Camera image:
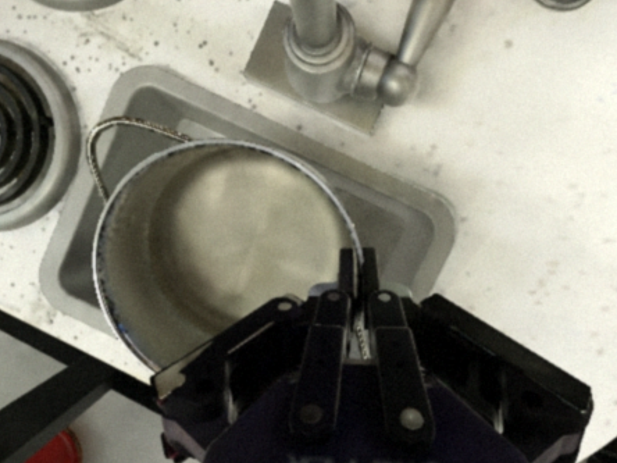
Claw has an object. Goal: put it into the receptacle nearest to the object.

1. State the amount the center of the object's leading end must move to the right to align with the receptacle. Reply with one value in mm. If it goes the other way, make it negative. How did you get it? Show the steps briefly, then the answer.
Leading end at [255, 243], receptacle at [239, 255]
Gap along the axis ≈ 33.2 mm
Pushed straight in, it lands at [265, 237]
Its miss has a component of 26.2 px to the right
Scale that way ≈ 1.44 px/mm
Offset = 26.2 / 1.44 = 18.2 mm
Answer: -18.2

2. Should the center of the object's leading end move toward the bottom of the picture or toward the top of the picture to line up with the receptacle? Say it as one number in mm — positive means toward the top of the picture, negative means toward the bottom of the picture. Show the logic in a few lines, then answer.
Leading end at [255, 243], receptacle at [239, 255]
Gap along the axis ≈ 33.2 mm
Pushed straight in, it lands at [265, 237]
Its miss has a component of 17.9 px toward the top of the picture
Scale that way ≈ 1.45 px/mm
Offset = 17.9 / 1.45 = 12.3 mm
Answer: -12.3

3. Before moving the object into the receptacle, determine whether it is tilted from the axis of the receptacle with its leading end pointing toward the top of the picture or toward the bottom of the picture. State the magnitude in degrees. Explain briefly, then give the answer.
Leading end at [255, 243]
50 mm back along its center line: [232, 271]
If it were straight, that would be at [234, 256]
The difference has a component of 15.0 px toward the bottom of the picture
At about 2.03 px/mm, that's 15.0 / 2.03 = 7.4 mm
Its back end leans asin(7.4 / 50) = 9° that way, so its leading end points toward the top of the picture
Answer: up, 9 deg
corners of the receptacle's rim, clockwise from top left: [137, 79], [442, 222], [339, 427], [52, 285]
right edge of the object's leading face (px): [341, 245]
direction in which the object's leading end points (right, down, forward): [0.10, -0.22, 0.97]
